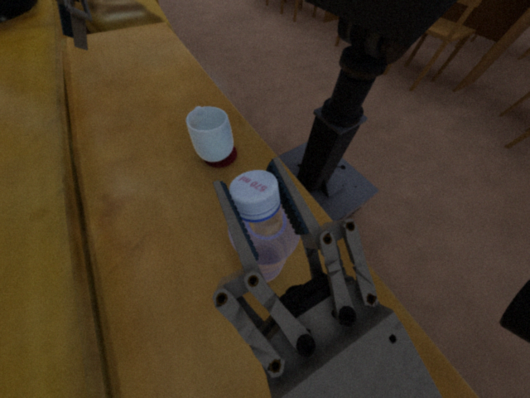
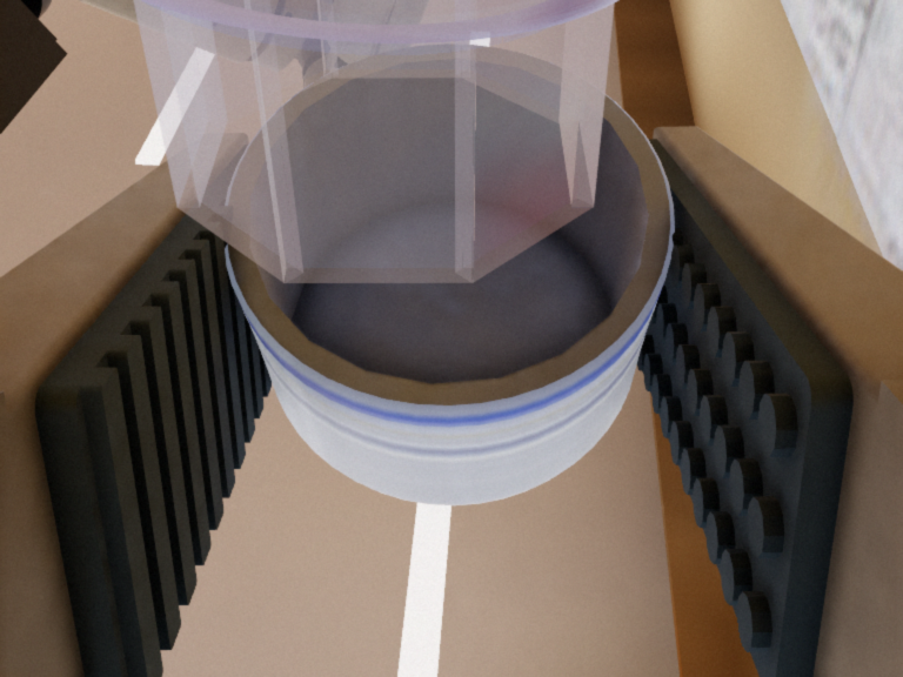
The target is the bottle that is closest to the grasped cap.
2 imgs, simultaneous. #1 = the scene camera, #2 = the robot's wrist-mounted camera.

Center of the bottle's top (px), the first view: [265, 212]
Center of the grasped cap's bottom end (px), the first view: [258, 205]
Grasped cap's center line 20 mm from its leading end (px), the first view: [252, 184]
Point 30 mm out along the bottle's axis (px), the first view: [266, 191]
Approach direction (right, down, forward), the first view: [-0.02, 0.49, 0.87]
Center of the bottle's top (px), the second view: [391, 161]
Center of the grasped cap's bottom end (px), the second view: [447, 206]
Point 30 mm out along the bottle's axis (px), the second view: [406, 461]
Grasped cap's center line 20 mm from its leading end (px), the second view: [452, 337]
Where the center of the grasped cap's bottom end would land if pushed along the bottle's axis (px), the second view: [446, 125]
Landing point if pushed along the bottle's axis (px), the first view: [258, 209]

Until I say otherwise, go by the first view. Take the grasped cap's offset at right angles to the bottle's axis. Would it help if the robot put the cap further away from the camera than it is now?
No

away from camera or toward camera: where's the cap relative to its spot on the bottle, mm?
away from camera, 2.5 mm

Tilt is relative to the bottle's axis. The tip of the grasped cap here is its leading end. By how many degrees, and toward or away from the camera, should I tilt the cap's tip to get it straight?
17 degrees, away from the camera.

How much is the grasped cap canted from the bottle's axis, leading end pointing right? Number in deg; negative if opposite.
9

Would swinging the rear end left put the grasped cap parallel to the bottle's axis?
No
